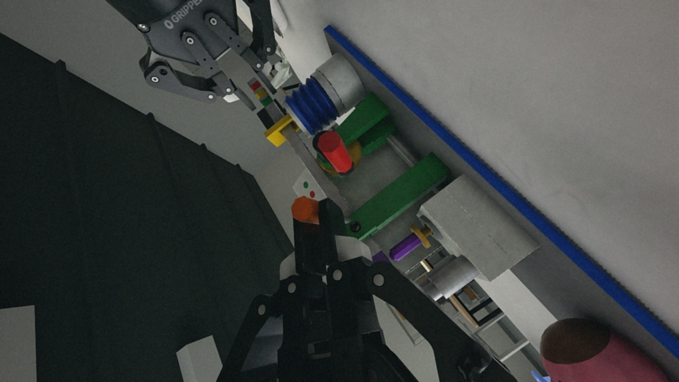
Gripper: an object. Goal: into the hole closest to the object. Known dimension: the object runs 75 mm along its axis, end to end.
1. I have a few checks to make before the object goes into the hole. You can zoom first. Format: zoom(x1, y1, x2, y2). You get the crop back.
zoom(310, 170, 410, 270)
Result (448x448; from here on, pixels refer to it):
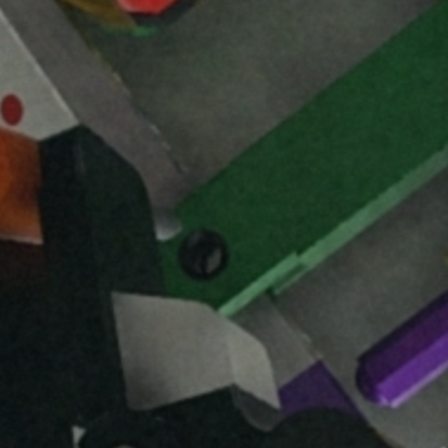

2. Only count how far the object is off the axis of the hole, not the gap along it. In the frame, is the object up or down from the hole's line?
It's up from the line in the frame.

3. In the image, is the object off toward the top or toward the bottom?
Top

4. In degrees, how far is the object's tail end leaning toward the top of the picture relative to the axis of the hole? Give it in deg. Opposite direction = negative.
-2

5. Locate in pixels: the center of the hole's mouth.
[203, 255]

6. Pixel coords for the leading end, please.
[174, 226]

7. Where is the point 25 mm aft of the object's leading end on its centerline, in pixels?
[123, 213]

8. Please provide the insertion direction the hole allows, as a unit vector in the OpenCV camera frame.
[0.24, 0.25, 0.94]

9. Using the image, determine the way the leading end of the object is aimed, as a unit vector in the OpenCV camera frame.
[0.38, 0.20, 0.90]

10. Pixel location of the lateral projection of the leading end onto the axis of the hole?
[187, 246]

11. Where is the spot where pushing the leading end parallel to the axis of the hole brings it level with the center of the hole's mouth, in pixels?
[191, 236]
